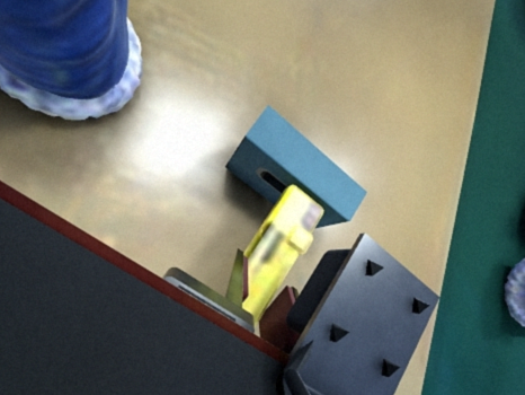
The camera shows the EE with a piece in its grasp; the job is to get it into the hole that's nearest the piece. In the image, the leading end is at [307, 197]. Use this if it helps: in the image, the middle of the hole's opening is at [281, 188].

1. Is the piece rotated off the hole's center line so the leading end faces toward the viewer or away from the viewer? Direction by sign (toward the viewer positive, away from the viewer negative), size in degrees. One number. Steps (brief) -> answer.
If it were straight, the piece would be seen about 68° from end-on
It's seen about 68° from end-on
Its tail end leans 68 - 68 = 0°
So: 0
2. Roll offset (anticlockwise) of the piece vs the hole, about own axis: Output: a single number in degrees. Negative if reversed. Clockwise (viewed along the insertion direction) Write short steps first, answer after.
Across its leading end, its midline runs from [290, 184] to [322, 210]
Matched to the hole, that would run from [290, 184] to [323, 210]
So it's rolled about 2° clockwise
So: -2
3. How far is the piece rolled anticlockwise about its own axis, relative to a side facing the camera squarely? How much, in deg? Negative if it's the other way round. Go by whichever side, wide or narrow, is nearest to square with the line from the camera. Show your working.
Across its leading end, its midline runs from [290, 184] to [322, 210]
Square to the camera, that would run from [289, 185] to [324, 208]
So it's rolled about 16° clockwise
So: -16
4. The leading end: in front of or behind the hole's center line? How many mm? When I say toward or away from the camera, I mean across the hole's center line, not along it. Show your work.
Leading end at [307, 197], hole at [281, 188]
Gap along the axis ≈ 2.3 mm
Pushed straight in, it lands at [309, 194]
Its miss has a component of 10.8 px toward the viewer
Scale that way ≈ 0.65 px/mm
Offset = 10.8 / 0.65 = 16.6 mm
So: In front, 16.6 mm
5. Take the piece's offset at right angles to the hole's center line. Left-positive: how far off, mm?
-15.2 mm
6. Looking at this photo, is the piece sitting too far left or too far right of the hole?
It's sitting too far right.
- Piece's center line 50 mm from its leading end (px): [258, 274]
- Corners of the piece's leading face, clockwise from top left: [287, 185], [293, 182], [326, 209], [319, 211]
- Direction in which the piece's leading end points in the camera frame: [0.49, -0.83, 0.25]
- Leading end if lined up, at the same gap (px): [279, 191]
